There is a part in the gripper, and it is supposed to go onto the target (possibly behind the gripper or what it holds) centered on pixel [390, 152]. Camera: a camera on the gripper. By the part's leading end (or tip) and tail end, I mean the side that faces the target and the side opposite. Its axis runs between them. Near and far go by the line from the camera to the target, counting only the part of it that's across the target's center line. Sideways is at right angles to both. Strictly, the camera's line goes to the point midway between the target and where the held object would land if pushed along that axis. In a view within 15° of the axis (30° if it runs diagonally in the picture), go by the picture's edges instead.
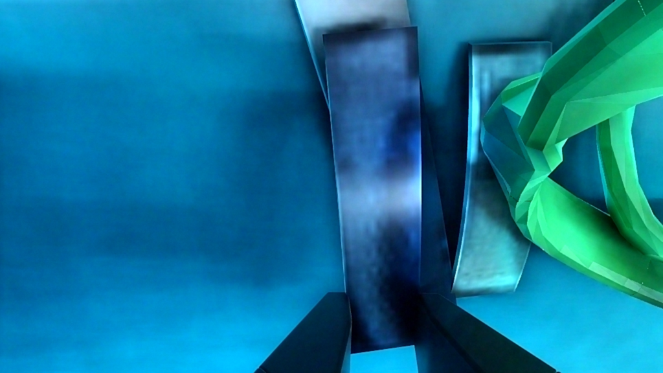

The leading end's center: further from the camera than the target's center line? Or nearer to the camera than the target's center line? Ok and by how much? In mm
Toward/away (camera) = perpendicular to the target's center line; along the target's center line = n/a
further, 1.1 mm
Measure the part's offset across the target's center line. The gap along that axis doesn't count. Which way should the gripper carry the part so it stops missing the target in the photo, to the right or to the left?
It should carry it to the right.
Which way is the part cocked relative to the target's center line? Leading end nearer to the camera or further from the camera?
further
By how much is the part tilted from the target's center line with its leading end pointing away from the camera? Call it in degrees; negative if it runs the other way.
13.4
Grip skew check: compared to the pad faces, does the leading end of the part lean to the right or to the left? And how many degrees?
left, 5.8 deg
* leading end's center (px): (377, 199)
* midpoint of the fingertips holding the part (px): (375, 318)
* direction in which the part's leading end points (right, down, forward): [-0.11, -0.26, 0.96]
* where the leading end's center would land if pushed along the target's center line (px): (363, 177)
